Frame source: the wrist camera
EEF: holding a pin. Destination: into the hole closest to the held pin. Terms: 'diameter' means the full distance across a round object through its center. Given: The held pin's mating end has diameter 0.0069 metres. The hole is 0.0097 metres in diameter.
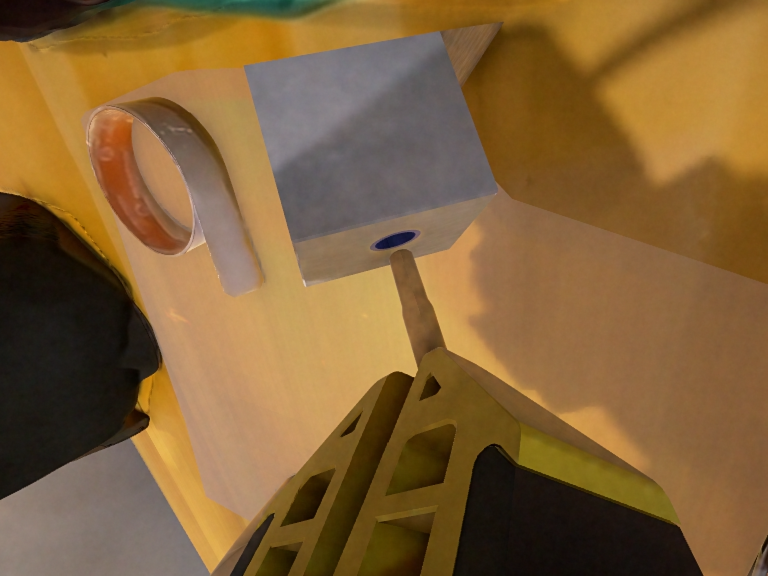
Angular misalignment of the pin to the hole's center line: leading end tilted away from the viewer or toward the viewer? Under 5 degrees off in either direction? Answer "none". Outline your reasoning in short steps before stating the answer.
If it were straight, the pin would be seen about 76° from end-on
It's seen about 63° from end-on
Its rear end leans 76 - 63 = 13° toward the viewer, so its leading end points away from the viewer
So: Away
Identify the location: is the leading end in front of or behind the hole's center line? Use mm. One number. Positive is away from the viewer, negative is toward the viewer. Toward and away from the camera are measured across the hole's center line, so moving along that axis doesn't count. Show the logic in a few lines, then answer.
Leading end at [399, 254], hole at [395, 240]
Gap along the axis ≈ 3.4 mm
Pushed straight in, it lands at [395, 240]
Its miss has a component of 0.1 px toward the viewer
Scale that way ≈ 1.17 px/mm
Offset = 0.1 / 1.17 = 0.1 mm
So: -0.1
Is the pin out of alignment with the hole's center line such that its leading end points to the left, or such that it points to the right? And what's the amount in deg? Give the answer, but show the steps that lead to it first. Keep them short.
Leading end at [399, 254]
20 mm back along its center line: [425, 335]
If it were straight, that would be at [426, 338]
The difference has a component of 0.5 px to the left
At about 4.66 px/mm, that's 0.5 / 4.66 = 0.1 mm
Its rear end leans asin(0.1 / 20) = 0° that way
So: 0 degrees
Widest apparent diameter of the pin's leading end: 25 px
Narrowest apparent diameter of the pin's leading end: 11 px
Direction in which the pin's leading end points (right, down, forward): [-0.25, -0.88, 0.39]
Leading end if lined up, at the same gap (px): [399, 254]
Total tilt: 13 degrees
